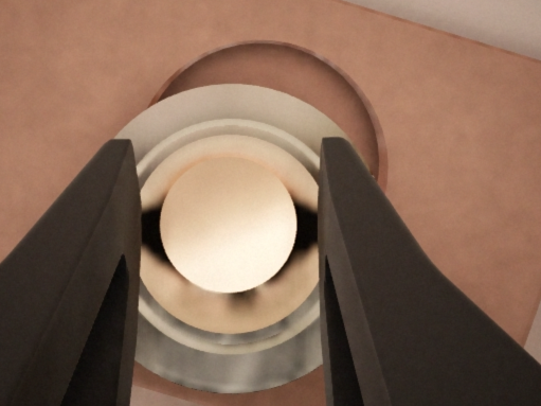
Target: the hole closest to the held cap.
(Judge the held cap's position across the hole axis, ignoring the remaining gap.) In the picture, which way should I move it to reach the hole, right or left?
right

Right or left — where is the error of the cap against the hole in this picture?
Left

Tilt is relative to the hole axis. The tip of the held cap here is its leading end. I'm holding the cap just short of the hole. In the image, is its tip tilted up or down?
Down

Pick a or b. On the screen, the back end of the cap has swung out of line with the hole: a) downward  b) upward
b

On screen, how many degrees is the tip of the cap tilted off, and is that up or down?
14°, down

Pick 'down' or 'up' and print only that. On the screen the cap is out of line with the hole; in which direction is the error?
down

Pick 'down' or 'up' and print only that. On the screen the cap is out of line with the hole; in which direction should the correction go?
up
